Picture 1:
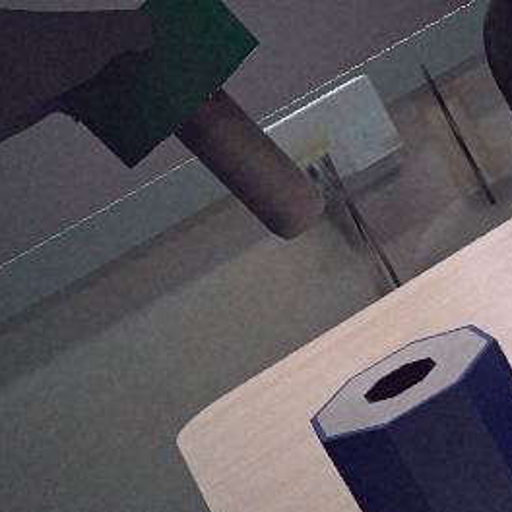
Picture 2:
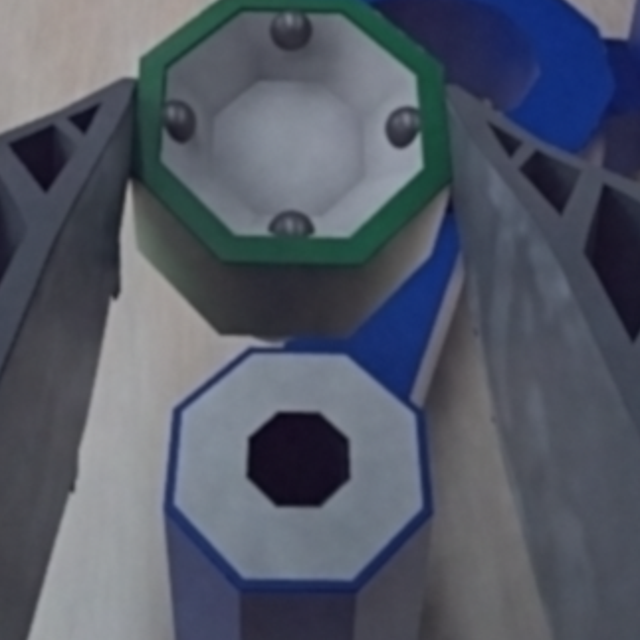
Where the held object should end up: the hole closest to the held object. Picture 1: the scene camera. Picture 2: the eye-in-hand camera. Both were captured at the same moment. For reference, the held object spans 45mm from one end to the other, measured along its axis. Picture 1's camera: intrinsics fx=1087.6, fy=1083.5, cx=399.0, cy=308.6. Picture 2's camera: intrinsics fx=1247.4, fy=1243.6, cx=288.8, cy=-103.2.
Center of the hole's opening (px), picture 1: (399, 380)
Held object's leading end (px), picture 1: (306, 222)
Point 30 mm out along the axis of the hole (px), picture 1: (319, 238)
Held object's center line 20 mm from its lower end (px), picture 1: (226, 140)
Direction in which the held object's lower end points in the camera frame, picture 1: [0.66, 0.68, 0.31]
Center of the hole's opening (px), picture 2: (298, 458)
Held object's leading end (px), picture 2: (273, 305)
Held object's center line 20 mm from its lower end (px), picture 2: (280, 232)
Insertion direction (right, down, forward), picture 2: [-0.01, 0.83, 0.56]
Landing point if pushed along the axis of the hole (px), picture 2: (273, 459)
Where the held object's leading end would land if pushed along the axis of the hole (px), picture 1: (394, 376)

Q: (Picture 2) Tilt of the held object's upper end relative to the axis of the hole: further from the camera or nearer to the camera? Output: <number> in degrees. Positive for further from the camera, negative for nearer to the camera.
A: -15

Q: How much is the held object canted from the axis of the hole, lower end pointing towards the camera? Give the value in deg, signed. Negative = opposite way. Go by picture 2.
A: -15

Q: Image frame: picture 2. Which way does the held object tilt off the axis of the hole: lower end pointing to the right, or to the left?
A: Left

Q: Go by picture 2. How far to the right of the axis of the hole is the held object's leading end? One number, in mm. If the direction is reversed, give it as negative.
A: -3.4

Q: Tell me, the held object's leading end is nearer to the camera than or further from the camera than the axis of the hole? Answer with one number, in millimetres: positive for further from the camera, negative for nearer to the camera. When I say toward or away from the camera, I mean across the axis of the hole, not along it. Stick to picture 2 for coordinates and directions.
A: -0.3

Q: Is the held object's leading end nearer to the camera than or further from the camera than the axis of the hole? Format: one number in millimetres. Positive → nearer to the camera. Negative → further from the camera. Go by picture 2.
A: 0.3

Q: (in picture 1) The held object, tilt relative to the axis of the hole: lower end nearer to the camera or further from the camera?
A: Further
